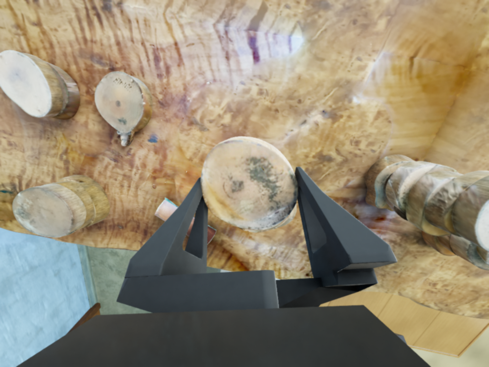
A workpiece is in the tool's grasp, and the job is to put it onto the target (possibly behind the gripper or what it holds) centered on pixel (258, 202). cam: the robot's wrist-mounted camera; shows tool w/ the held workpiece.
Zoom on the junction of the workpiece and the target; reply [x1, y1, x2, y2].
[140, 70, 380, 310]
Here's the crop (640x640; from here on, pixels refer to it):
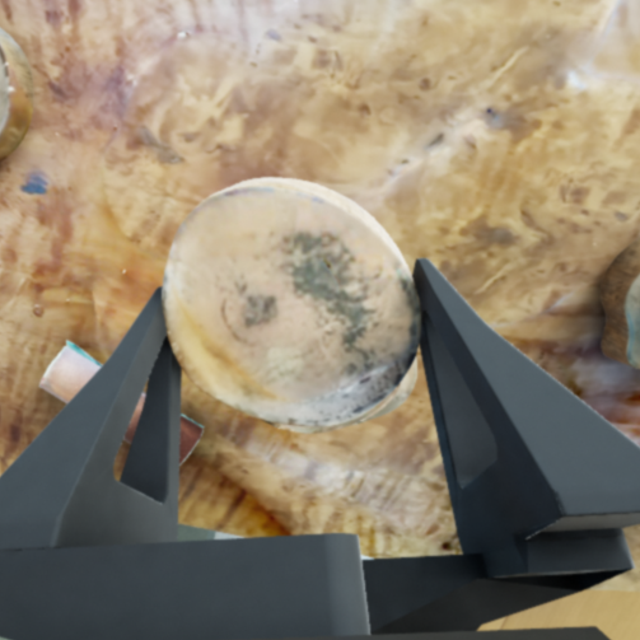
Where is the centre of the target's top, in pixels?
(314, 354)
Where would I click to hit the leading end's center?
(297, 290)
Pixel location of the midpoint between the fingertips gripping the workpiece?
(289, 284)
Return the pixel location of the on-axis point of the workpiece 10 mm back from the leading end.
(297, 300)
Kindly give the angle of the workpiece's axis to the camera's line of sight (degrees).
19
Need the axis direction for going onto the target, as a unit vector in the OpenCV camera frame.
[0.05, -0.30, 0.95]
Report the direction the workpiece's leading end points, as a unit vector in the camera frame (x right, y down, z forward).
[0.03, -0.35, 0.94]
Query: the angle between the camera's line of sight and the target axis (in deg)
24
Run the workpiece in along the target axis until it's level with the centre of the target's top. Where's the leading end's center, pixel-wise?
(297, 276)
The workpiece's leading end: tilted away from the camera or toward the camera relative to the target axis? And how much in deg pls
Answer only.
3 degrees toward
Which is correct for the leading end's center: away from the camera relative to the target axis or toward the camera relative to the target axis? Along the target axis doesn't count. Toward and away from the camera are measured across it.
Toward
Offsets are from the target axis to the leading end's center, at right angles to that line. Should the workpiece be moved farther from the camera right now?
Yes
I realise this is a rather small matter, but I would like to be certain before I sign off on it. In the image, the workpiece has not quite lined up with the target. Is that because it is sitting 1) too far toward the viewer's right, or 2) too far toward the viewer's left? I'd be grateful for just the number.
2
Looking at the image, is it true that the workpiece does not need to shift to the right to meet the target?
No
